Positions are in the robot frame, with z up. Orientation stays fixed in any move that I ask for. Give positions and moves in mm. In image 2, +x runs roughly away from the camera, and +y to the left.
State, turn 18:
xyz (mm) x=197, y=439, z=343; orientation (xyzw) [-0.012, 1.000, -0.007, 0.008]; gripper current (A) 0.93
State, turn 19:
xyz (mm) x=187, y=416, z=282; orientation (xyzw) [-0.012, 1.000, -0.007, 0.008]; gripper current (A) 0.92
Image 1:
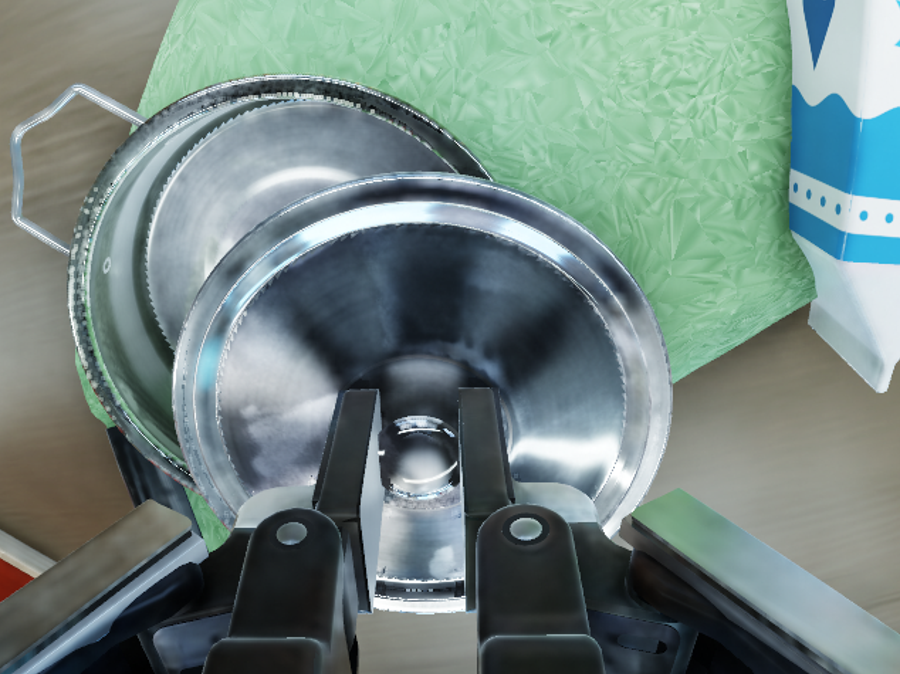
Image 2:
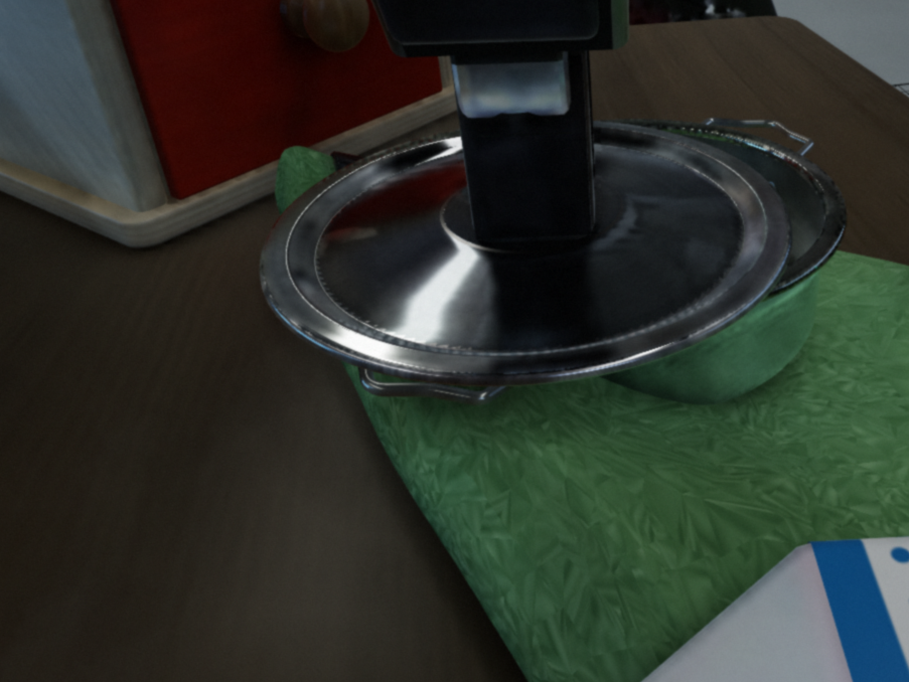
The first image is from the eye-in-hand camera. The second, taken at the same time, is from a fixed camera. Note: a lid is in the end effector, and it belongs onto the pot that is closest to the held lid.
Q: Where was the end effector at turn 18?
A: x=197, y=439, z=343

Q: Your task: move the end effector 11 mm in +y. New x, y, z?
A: x=187, y=427, z=282

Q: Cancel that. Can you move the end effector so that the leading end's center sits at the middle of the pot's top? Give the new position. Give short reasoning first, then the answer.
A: Now at x=187, y=416, z=282
Move by x=26, y=-18, z=-7
x: 187 + 26 = 213
y: 416 - 18 = 398
z: 282 - 7 = 275
Answer: x=213, y=398, z=275
